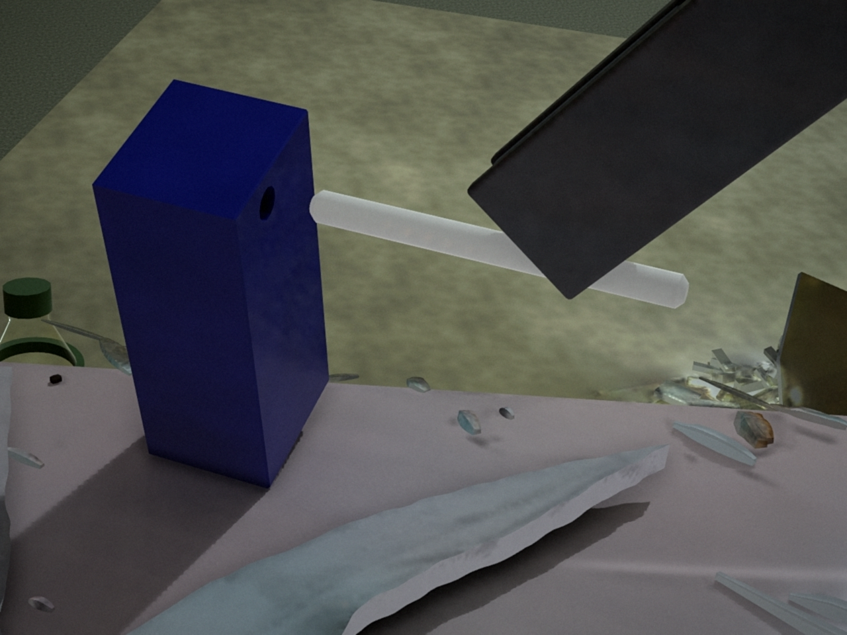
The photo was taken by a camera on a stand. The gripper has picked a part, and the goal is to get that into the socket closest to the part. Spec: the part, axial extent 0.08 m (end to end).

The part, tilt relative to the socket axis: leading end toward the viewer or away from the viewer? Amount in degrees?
away, 1°
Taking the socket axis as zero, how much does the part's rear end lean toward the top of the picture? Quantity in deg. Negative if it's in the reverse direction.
0
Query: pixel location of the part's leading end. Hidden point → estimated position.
[313, 204]
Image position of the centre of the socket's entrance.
[267, 203]
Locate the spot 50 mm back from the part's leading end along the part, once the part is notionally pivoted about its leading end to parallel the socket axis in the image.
[541, 260]
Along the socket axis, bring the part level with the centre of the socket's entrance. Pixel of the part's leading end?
[268, 193]
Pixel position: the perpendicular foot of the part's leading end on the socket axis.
[312, 214]
